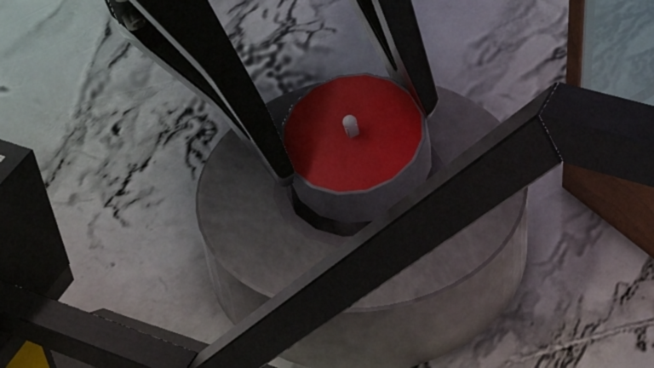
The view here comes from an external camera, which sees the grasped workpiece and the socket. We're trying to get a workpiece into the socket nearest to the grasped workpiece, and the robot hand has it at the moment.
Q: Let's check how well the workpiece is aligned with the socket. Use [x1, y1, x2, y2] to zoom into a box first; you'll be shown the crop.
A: [260, 20, 550, 310]
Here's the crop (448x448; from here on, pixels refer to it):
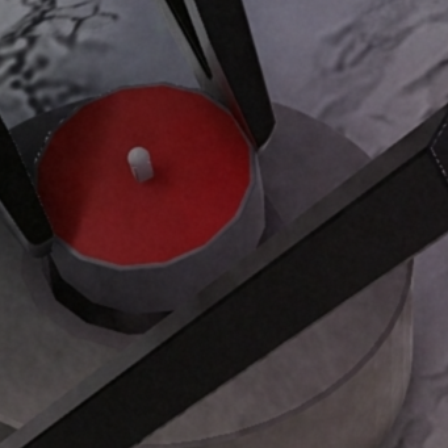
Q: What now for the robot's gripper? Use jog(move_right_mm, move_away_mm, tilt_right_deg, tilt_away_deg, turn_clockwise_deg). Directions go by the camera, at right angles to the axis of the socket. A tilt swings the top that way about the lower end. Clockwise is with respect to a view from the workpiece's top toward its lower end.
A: jog(-0.6, -1.6, 5, 12, 0)
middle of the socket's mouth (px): [154, 251]
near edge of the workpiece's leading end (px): [167, 313]
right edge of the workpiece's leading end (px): [265, 201]
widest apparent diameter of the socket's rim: 225 px
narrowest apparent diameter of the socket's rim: 157 px
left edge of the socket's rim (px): [40, 263]
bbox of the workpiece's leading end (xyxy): [46, 128, 264, 313]
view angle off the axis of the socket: 45 deg
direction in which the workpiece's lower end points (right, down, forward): [0.16, 0.53, 0.83]
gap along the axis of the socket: 6 mm
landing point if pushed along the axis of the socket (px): [157, 245]
